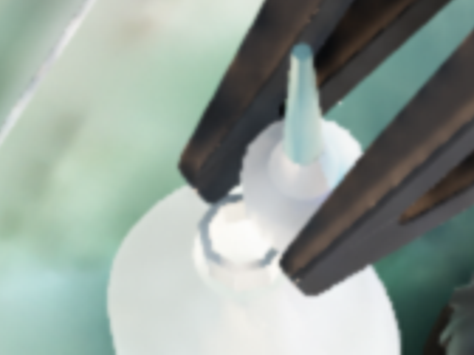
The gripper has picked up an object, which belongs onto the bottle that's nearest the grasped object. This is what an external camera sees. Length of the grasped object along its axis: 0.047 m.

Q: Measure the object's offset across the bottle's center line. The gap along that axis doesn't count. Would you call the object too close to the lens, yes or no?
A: Yes
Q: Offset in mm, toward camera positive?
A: 1.1 mm
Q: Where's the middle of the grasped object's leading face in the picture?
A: (304, 199)
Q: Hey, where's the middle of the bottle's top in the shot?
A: (242, 232)
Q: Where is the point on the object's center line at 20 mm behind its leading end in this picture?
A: (303, 142)
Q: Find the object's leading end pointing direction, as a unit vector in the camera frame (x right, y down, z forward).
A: [0.11, 0.41, 0.90]
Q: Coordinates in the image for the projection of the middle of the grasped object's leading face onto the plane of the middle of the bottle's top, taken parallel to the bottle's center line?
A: (305, 235)
